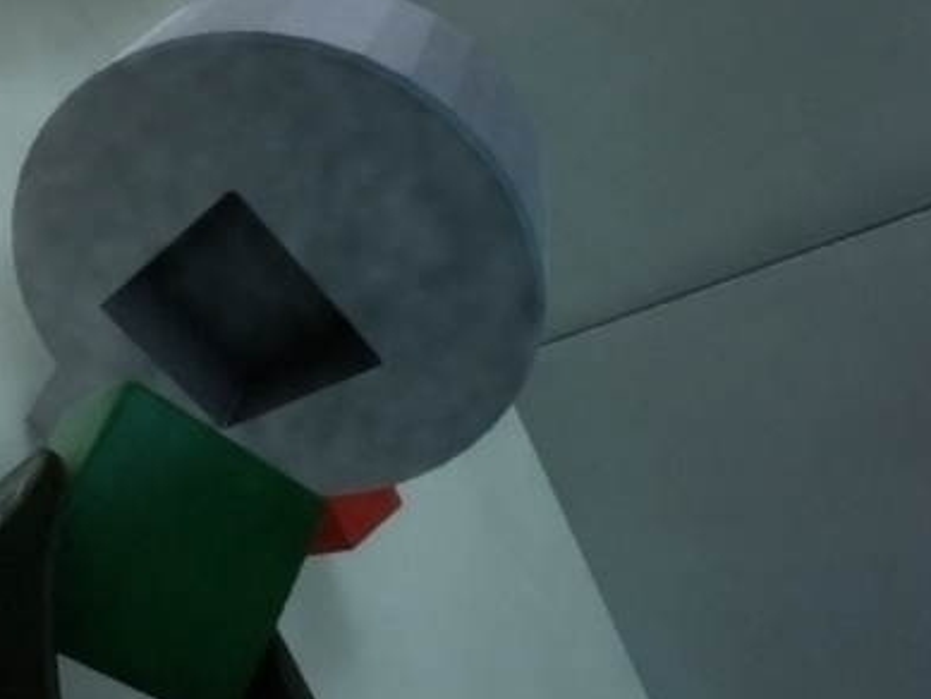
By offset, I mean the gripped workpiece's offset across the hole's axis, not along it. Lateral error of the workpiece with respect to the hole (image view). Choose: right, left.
Right
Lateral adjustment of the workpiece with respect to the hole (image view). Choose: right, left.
Left
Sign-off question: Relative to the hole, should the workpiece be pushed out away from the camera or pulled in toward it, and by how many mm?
In toward the camera, 9.1 mm
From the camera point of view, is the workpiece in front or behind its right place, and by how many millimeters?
Behind, 9.1 mm
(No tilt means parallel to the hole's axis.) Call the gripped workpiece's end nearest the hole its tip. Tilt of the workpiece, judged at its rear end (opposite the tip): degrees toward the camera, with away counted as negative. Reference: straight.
-22°
